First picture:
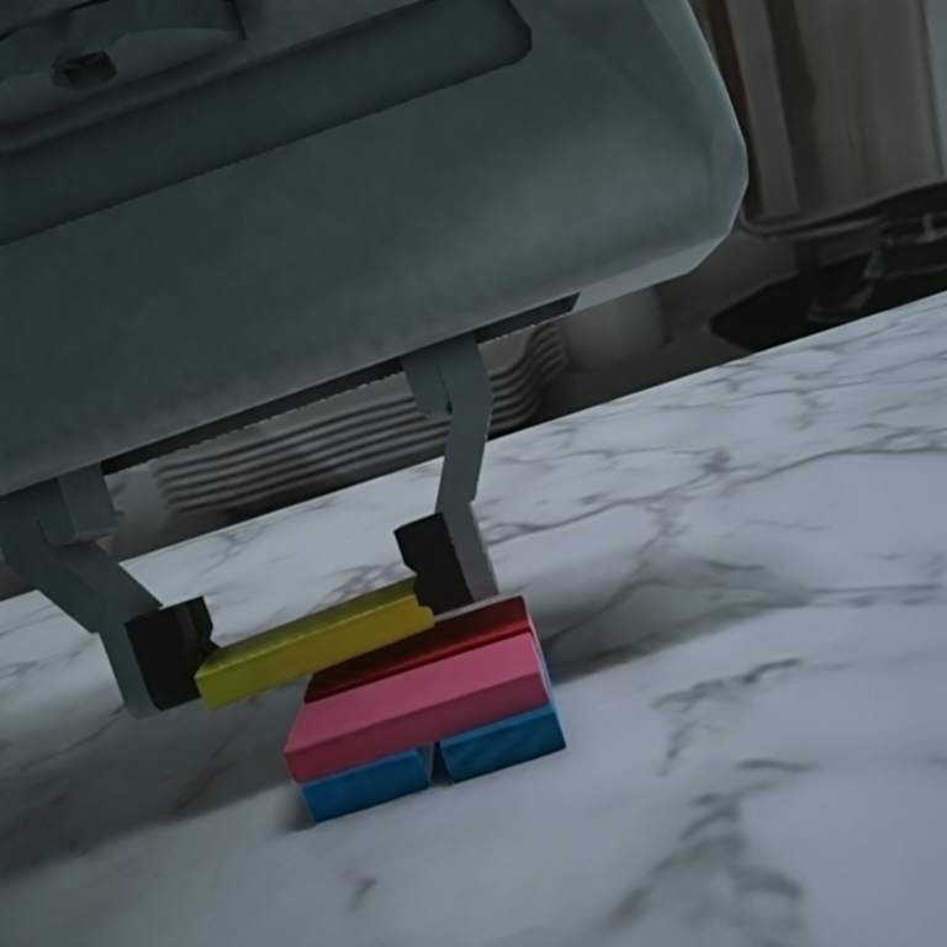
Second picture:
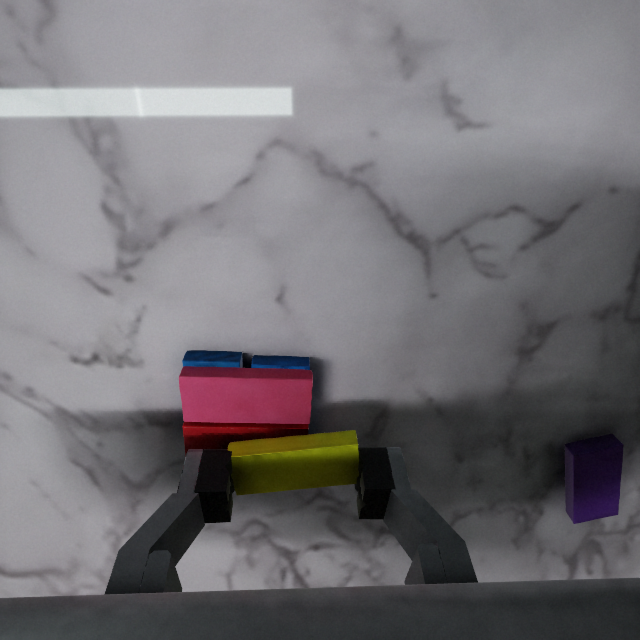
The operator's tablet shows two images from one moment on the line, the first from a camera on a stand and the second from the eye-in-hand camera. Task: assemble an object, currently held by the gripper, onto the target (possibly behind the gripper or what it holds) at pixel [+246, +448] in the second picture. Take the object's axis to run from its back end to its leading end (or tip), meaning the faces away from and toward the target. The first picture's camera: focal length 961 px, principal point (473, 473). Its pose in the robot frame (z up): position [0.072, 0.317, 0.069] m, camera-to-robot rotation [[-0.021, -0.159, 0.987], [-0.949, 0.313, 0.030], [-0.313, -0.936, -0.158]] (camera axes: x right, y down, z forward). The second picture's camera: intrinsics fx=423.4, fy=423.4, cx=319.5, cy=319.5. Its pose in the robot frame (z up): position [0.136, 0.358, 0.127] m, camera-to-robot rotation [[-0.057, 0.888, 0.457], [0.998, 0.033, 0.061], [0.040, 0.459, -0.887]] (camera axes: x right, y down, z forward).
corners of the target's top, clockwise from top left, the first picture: (316, 660), (523, 592), (531, 623), (300, 698)
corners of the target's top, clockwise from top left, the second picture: (181, 426), (309, 428), (306, 469), (186, 468)
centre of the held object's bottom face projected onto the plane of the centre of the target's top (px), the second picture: (295, 448)
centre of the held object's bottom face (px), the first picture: (325, 656)
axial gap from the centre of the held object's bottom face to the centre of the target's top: 3.3 mm
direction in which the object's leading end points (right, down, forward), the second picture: [-0.06, -0.52, 0.85]
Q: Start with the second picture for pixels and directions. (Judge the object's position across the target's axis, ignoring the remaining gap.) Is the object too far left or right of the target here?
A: right
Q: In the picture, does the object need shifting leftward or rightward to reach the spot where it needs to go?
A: It needs shifting leftward.
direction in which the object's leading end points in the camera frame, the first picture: [0.33, 0.94, 0.09]
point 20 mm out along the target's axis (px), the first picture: (382, 544)
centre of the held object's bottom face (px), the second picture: (295, 455)
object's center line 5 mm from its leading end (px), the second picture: (295, 466)
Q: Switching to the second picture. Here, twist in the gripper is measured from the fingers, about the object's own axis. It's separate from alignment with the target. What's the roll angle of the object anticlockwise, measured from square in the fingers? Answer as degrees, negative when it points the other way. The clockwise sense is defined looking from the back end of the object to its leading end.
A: 7
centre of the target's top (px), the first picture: (417, 643)
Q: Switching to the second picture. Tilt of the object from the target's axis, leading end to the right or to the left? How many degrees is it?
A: 1° left
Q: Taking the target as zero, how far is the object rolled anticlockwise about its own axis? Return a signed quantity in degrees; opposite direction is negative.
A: 8
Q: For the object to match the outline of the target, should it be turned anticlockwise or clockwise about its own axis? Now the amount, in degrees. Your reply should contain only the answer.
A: 8° clockwise
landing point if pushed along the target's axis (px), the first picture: (330, 672)
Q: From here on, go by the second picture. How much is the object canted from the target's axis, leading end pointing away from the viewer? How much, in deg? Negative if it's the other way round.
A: -4
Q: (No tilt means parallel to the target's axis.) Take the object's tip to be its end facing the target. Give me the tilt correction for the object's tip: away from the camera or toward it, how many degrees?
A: Away from the camera, 4°
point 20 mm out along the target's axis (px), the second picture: (239, 495)
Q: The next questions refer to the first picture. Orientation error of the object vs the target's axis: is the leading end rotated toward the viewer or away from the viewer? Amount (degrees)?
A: 4° toward
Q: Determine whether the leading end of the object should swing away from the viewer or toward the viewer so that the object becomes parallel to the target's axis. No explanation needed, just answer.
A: away
